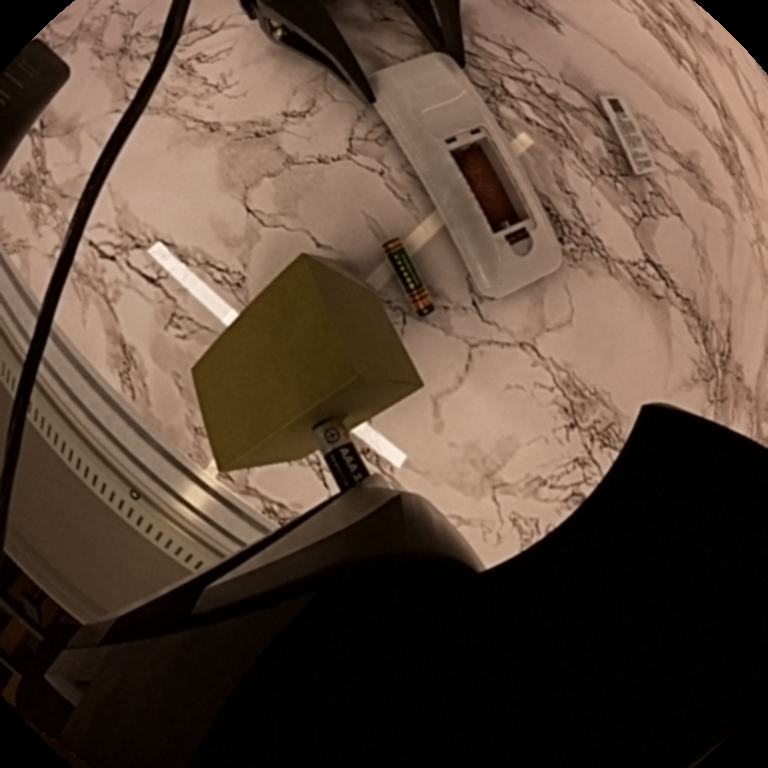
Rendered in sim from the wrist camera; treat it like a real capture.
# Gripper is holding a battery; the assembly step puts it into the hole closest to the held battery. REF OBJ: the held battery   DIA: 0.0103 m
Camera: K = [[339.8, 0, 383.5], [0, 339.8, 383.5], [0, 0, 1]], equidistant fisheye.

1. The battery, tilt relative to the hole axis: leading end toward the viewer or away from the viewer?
Away
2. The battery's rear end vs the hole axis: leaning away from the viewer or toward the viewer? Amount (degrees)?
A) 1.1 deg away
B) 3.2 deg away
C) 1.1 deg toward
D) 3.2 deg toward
D
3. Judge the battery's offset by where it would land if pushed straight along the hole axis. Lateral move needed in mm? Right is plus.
1.7 mm
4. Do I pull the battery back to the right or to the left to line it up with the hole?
right
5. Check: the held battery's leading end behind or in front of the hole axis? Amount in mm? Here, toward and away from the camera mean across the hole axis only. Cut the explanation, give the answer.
In front, 9.2 mm
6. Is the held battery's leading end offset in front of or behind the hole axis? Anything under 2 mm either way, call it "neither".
In front
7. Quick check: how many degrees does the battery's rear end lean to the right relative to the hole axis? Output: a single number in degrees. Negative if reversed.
+3.6
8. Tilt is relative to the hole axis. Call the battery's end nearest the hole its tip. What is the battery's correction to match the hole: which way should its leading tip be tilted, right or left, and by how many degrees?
Right, 3.6 degrees
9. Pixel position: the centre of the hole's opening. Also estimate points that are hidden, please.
(330, 422)
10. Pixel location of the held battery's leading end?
(325, 424)
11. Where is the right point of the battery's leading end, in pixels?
(340, 416)
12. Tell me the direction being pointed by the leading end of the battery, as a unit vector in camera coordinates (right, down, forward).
[-0.48, -0.82, 0.32]
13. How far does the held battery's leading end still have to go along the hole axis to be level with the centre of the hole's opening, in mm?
2.4 mm
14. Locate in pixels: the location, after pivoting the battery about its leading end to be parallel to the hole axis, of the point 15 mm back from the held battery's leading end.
(345, 469)
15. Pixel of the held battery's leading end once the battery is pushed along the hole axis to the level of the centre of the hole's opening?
(322, 417)
